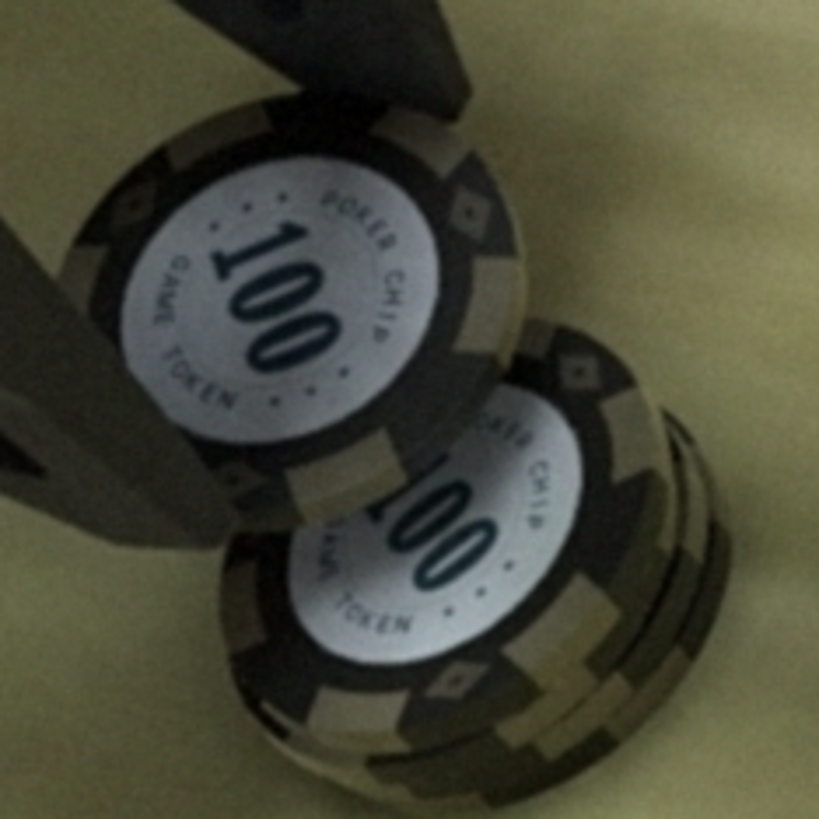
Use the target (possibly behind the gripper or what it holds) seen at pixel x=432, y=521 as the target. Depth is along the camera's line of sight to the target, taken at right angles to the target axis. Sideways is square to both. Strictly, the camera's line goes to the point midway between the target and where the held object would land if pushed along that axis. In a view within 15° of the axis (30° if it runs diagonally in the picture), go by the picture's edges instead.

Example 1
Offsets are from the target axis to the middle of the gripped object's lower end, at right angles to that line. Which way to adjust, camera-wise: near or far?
Near.
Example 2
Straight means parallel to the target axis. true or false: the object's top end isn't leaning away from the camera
true
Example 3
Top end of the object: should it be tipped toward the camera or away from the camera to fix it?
away
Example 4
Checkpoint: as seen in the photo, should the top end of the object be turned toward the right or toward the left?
left
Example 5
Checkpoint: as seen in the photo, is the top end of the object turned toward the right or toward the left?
right
